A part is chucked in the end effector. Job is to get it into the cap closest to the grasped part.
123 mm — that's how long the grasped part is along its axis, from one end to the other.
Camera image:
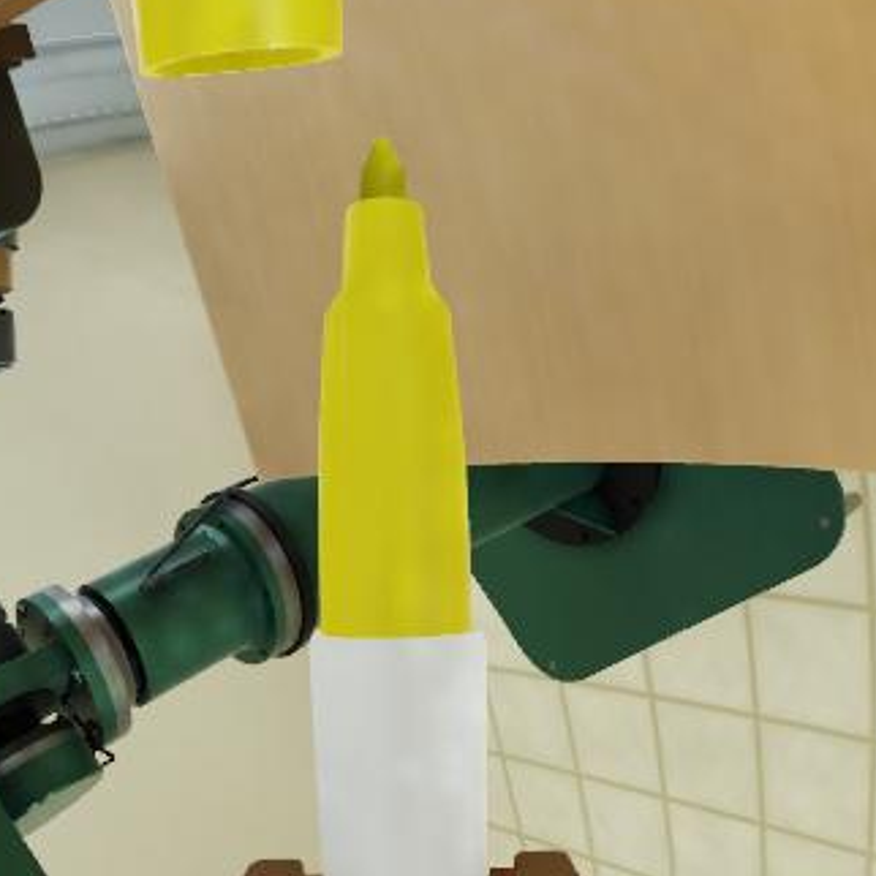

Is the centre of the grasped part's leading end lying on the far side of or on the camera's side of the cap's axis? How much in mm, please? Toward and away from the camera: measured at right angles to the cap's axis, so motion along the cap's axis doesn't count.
far side, 2.6 mm
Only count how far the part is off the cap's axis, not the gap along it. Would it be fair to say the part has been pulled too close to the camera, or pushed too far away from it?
pushed
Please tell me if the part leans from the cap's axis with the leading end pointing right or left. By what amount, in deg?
right, 2 deg
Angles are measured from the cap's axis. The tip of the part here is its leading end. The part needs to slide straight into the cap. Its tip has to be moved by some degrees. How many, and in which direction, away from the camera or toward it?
26 degrees, toward the camera.
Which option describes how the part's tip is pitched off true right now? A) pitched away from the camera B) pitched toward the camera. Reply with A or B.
A
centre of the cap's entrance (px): (241, 60)
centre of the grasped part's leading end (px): (381, 139)
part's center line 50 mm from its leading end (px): (402, 825)
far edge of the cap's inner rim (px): (247, 69)
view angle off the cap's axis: 82 deg
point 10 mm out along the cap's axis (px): (252, 195)
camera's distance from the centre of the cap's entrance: 6.4 cm
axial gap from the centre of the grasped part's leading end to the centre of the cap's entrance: 6.5 mm
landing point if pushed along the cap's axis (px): (377, 55)
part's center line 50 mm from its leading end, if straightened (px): (403, 702)
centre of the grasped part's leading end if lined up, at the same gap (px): (248, 148)
